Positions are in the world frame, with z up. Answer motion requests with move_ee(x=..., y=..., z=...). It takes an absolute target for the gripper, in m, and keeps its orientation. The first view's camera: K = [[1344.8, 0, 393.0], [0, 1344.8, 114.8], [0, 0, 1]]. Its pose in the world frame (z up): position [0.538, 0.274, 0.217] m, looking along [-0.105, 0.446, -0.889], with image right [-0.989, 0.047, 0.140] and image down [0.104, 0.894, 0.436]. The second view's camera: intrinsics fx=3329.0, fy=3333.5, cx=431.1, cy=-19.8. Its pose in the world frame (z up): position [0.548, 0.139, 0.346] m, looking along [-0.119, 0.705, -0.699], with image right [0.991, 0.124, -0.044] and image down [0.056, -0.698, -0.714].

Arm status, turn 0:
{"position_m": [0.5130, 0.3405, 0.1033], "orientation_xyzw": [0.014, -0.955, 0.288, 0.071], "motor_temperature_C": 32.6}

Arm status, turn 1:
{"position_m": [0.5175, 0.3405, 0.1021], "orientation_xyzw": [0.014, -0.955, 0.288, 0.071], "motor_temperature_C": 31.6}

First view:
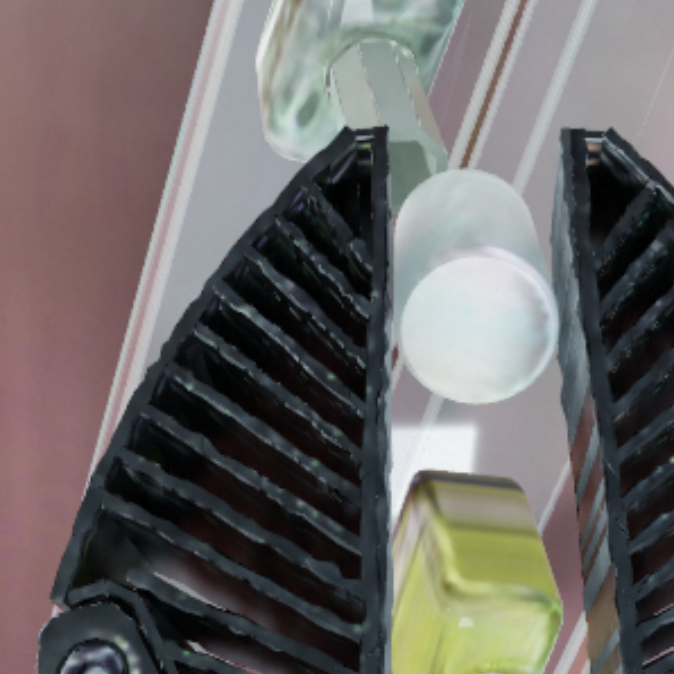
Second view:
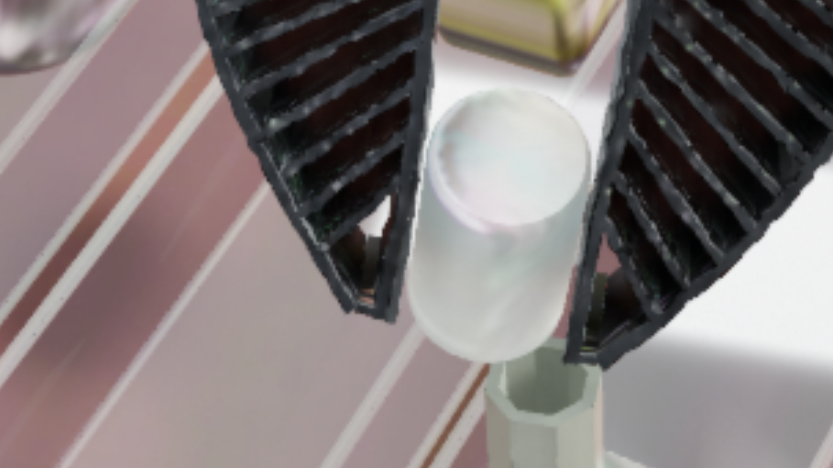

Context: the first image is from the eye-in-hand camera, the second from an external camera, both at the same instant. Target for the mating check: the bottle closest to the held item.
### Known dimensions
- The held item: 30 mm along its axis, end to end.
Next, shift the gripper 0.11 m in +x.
move_ee(x=0.6275, y=0.3405, z=0.1021)
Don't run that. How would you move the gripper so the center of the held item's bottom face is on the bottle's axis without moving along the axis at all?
move_ee(x=0.5236, y=0.3359, z=0.1021)
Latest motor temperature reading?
31.6 C
